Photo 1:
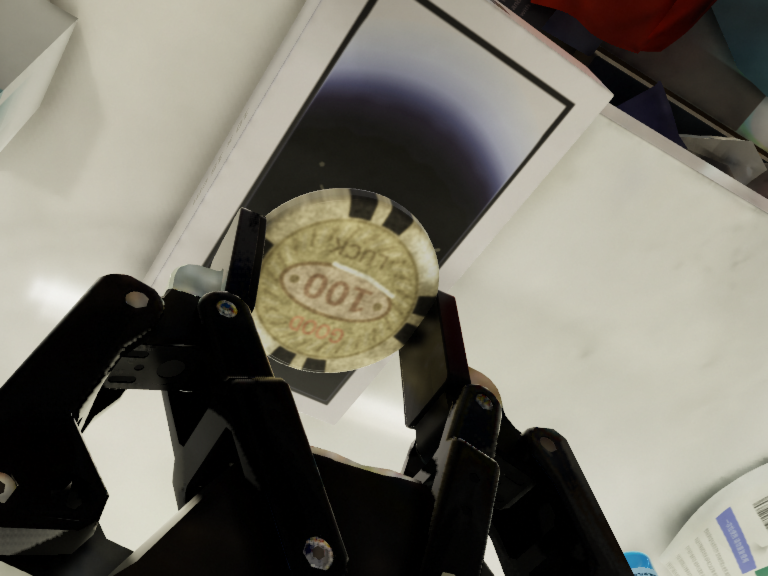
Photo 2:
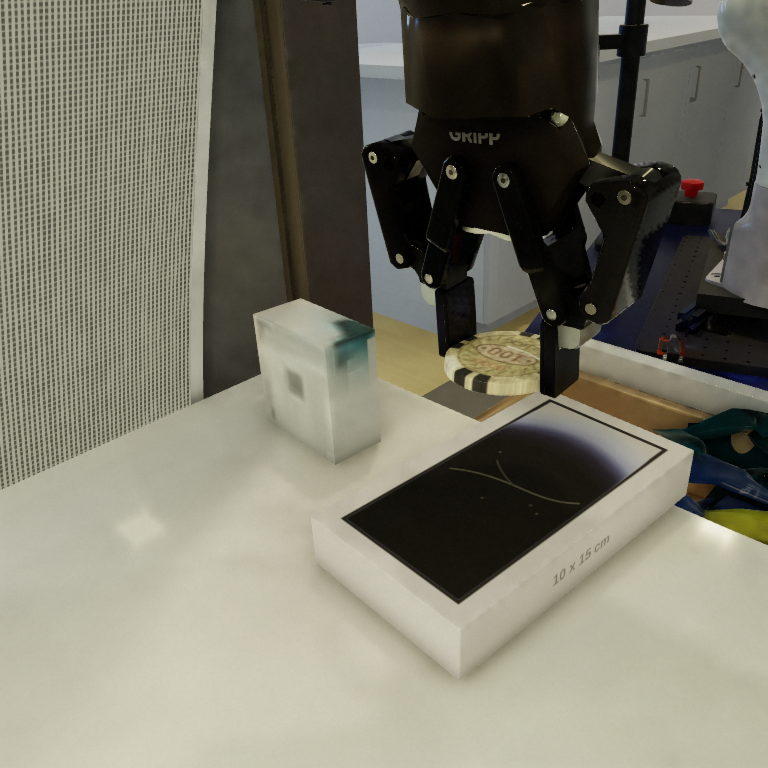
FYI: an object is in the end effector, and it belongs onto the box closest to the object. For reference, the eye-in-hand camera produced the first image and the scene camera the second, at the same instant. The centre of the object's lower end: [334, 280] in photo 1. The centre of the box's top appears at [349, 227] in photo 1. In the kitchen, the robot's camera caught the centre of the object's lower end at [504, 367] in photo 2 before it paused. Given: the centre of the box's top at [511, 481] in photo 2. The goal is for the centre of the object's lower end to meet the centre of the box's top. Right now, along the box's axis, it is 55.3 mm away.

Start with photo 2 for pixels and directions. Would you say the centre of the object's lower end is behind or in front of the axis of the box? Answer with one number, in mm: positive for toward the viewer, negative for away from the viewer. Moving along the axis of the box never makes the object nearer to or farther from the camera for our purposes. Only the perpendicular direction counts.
-15.7
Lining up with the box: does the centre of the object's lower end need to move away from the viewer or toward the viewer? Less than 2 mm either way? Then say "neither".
Toward
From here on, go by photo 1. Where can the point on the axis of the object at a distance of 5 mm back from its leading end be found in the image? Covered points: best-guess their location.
[335, 290]
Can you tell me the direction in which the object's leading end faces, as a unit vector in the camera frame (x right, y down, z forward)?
[-0.10, -0.56, 0.82]
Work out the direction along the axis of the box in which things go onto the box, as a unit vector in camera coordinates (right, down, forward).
[-0.09, -0.57, 0.81]
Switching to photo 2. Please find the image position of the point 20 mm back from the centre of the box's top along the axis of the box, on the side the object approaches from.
[512, 447]
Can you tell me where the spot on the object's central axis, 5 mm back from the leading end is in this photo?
[505, 358]
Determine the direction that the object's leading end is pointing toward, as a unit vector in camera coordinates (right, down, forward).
[0.04, 0.88, 0.46]
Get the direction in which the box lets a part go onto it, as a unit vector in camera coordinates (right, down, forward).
[0.05, 0.88, 0.48]
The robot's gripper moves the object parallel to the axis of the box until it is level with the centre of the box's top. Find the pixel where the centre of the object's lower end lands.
[501, 462]
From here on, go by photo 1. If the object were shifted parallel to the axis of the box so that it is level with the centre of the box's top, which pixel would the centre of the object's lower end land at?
[328, 189]
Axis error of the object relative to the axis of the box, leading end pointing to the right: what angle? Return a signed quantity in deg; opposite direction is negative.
0
